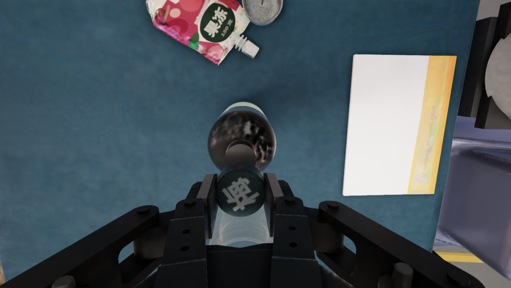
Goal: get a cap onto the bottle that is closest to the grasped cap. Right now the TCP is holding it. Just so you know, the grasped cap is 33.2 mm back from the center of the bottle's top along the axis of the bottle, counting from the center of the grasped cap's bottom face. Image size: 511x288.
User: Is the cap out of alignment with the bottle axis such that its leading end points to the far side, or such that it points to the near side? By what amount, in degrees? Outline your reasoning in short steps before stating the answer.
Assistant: If it were straight, the cap would be seen about 22° from end-on
It's seen about 22° from end-on
Its tail end leans 22 - 22 = 0°
Answer: 0°
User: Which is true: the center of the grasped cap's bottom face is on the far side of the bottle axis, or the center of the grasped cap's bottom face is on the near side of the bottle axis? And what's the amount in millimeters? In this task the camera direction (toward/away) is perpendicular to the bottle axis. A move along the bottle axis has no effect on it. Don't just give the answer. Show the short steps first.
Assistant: Leading end at [240, 184], bottle at [240, 159]
Gap along the axis ≈ 33.2 mm
Pushed straight on, it lands at [241, 167]
Its miss has a component of 7.9 px to the far side
Scale that way ≈ 1.27 px/mm
Offset = 7.9 / 1.27 = 6.2 mm
Answer: 6.2 mm to the far side
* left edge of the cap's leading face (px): [217, 183]
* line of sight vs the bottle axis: 17°
